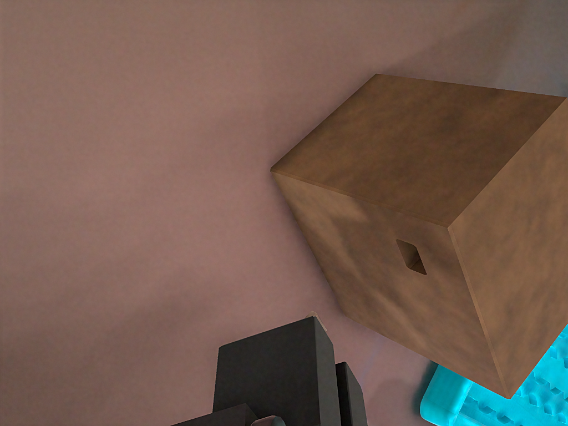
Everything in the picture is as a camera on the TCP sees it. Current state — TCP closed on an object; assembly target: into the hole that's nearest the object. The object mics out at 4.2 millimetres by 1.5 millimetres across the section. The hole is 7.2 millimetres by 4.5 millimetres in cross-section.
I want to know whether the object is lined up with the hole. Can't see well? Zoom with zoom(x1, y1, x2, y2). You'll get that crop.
zoom(270, 190, 460, 380)
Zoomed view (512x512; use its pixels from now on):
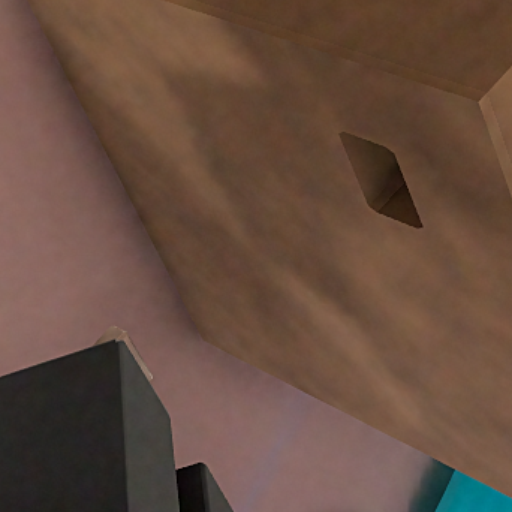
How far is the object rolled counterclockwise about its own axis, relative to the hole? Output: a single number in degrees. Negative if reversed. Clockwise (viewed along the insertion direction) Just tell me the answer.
3
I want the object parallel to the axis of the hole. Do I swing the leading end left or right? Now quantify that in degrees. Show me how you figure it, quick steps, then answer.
Leading end at [133, 350]
10 mm back along its center line: [17, 476]
If it were straight, that would be at [15, 475]
The difference has a component of 3.0 px right
At about 18.12 px/mm, that's 3.0 / 18.12 = 0.2 mm
Its back end leans asin(0.2 / 10) = 1° that way, so its leading end points left
=> 1° right
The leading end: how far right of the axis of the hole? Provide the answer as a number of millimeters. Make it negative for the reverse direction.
-3.8
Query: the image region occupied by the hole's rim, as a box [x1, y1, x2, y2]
[336, 129, 424, 231]
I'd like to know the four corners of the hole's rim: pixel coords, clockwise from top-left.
[336, 129], [392, 149], [424, 231], [369, 209]
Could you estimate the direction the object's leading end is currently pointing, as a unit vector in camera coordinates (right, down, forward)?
[0.66, -0.64, 0.38]
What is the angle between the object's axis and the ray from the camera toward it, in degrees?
72
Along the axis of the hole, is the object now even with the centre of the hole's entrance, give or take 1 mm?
no
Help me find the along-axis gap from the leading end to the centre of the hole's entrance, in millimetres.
18.9
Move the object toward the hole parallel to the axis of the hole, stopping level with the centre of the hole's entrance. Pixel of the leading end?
[336, 137]
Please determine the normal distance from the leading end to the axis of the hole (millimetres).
3.8
